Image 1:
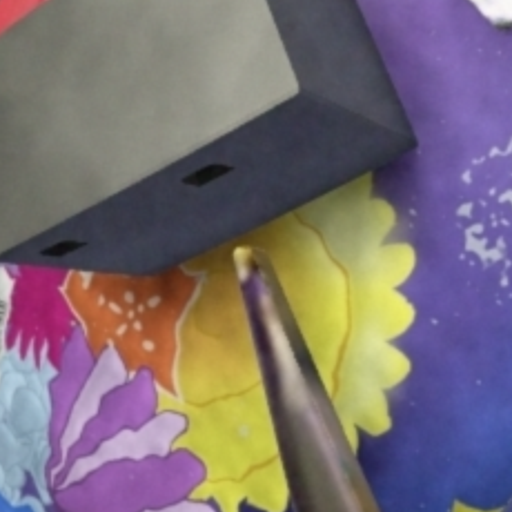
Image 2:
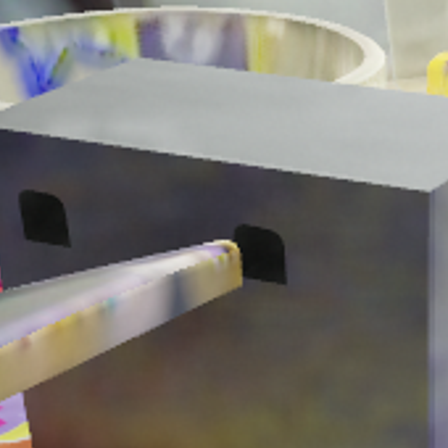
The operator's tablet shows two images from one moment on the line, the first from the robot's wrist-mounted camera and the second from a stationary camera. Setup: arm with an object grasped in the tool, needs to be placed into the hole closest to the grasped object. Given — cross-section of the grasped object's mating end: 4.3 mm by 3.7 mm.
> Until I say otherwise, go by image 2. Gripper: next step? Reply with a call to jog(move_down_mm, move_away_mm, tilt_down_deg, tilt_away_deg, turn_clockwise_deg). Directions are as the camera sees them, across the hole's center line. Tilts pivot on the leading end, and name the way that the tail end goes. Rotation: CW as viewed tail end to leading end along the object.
jog(0.7, 4.9, 4, 10, 2)

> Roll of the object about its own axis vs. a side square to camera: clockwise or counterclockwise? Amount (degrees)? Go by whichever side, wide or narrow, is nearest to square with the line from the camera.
clockwise, 20.5°

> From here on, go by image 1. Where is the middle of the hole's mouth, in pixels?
(206, 174)

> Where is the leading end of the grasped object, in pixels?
(245, 247)

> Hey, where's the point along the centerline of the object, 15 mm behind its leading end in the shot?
(289, 373)

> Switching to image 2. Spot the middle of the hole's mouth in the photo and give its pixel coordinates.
(259, 253)

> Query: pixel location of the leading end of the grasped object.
(232, 260)

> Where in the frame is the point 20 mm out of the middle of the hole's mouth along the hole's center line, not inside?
(142, 325)

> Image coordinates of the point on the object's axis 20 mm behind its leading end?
(120, 300)

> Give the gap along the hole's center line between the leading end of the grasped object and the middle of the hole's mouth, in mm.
11.0 mm

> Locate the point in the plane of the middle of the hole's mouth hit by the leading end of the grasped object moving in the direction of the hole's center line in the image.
(293, 223)

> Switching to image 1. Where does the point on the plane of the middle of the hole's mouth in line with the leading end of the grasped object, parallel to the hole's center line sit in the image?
(216, 157)

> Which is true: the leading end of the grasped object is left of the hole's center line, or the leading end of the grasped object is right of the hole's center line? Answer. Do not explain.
right

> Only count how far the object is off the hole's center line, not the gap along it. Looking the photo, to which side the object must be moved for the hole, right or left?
Left
